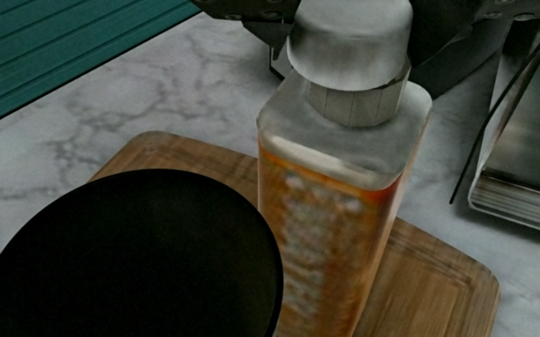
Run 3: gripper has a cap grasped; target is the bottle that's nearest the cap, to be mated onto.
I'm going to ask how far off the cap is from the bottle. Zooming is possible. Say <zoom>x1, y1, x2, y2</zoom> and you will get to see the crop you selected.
<zoom>210, 0, 460, 250</zoom>
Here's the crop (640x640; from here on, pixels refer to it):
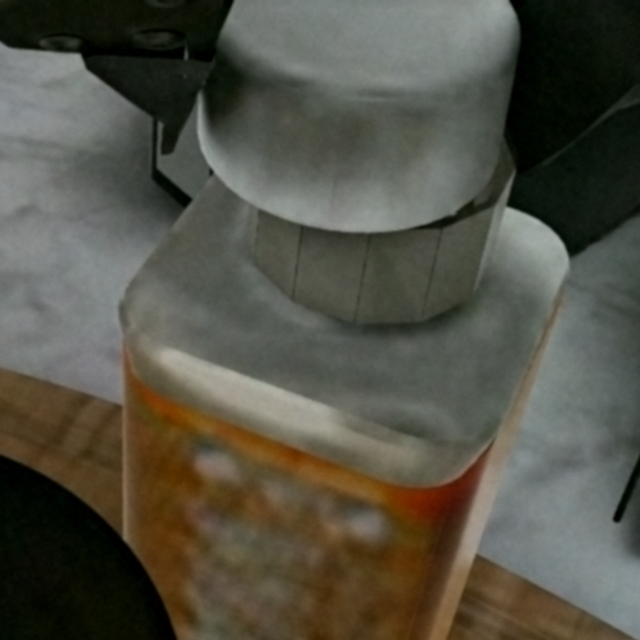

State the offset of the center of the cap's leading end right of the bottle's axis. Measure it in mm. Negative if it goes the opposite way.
-5.4

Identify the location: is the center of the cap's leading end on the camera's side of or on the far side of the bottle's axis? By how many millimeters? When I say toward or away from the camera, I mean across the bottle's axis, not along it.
Camera's side, 2.0 mm

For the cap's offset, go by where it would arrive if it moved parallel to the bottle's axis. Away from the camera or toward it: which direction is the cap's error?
Toward the camera.

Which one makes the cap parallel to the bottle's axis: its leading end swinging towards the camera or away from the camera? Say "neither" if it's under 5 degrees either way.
neither

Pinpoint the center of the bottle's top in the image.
[384, 149]

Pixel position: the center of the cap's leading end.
[346, 141]

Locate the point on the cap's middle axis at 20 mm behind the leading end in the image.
[365, 14]

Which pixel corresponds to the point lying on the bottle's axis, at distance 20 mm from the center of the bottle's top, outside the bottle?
[406, 24]

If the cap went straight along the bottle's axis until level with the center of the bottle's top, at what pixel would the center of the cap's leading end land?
[344, 152]
